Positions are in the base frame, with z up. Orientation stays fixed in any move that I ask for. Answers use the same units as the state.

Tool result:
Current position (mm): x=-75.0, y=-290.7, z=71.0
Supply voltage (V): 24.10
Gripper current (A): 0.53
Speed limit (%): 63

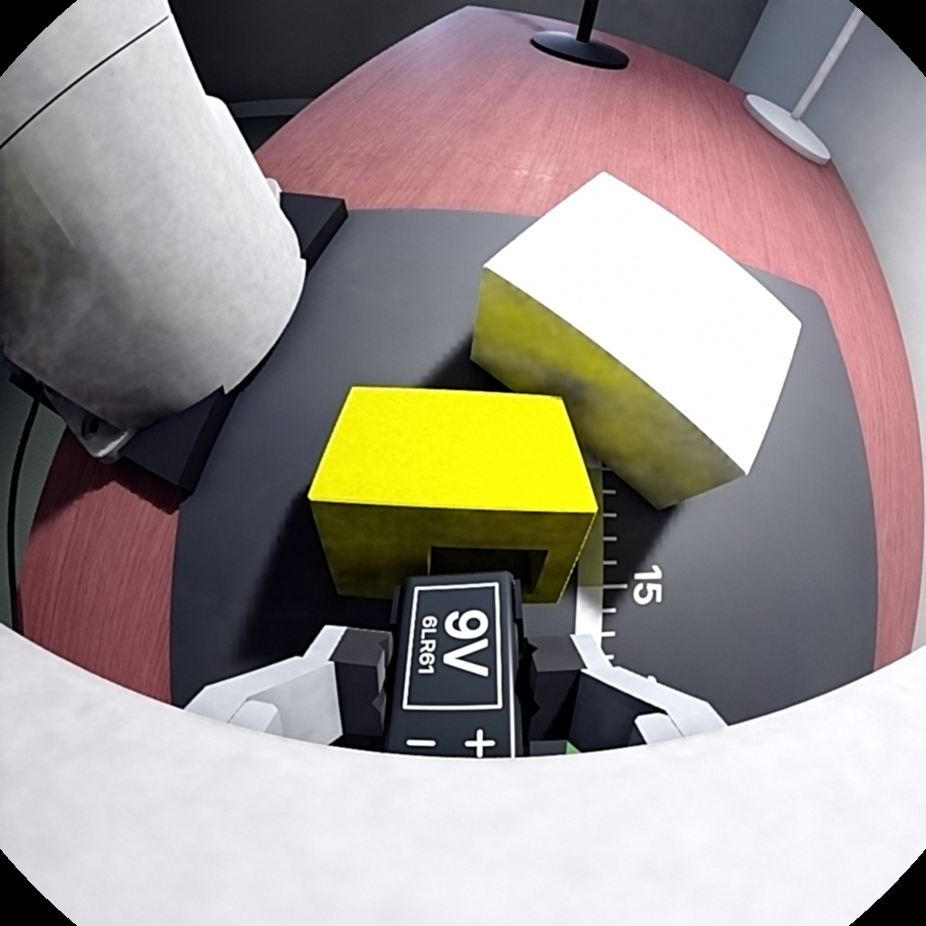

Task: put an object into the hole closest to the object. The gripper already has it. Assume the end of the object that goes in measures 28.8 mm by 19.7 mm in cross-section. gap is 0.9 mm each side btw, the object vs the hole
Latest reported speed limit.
63%
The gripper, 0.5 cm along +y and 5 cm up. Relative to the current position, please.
x=0.0, y=5.0, z=50.0
